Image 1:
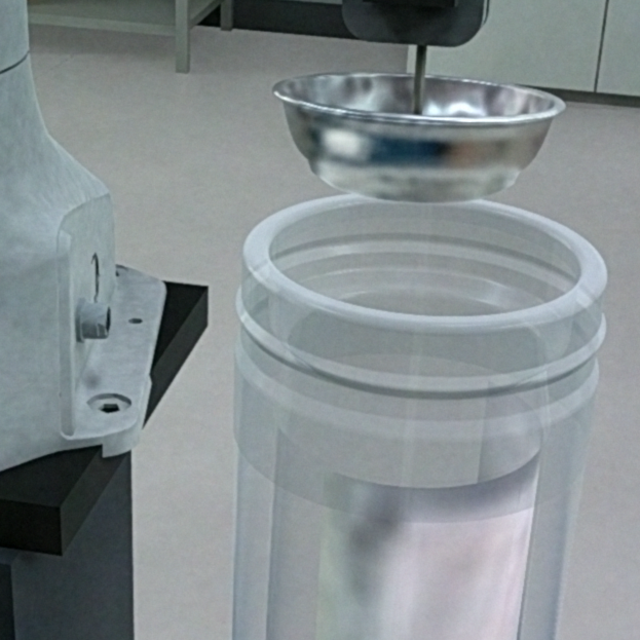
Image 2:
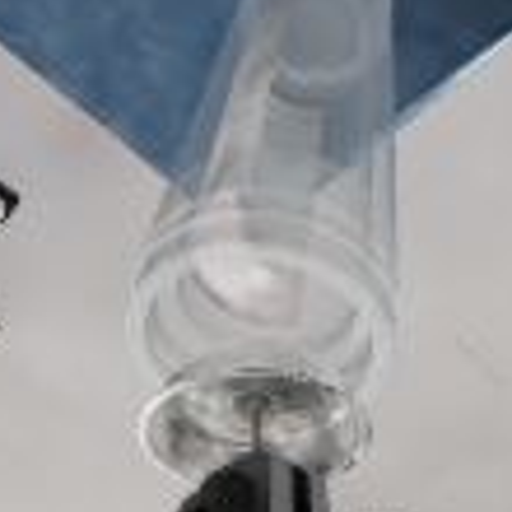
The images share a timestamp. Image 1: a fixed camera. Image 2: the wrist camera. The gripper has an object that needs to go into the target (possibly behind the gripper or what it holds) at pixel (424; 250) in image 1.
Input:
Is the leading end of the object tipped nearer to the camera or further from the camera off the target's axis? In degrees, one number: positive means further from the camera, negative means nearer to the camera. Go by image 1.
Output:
-7
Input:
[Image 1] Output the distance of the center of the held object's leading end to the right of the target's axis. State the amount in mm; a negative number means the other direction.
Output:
-3.1
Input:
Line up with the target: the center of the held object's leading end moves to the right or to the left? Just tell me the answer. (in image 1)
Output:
right
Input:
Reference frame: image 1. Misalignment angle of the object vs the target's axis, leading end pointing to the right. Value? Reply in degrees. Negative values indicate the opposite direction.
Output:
0
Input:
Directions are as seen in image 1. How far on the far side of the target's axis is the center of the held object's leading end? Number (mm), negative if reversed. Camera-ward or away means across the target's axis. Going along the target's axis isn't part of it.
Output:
-1.3
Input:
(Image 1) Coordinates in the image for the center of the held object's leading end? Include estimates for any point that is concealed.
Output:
(411, 184)
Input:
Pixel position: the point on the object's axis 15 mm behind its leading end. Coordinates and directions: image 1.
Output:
(418, 92)
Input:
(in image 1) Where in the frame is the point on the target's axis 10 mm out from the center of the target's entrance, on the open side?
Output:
(429, 194)
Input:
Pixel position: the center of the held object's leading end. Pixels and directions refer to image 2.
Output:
(256, 382)
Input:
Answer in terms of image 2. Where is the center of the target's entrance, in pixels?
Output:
(258, 352)
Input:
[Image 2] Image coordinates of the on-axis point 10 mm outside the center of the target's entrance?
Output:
(253, 385)
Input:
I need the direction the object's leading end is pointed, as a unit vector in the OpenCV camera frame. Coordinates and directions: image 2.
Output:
[-0.04, -0.81, 0.58]
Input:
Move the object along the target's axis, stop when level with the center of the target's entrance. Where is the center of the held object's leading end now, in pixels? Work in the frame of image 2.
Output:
(262, 343)
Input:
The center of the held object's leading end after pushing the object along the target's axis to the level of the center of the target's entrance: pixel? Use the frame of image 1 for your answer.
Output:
(406, 252)
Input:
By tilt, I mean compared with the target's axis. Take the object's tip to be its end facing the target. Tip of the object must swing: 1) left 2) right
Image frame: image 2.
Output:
2
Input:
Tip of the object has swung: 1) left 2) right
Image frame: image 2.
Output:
1
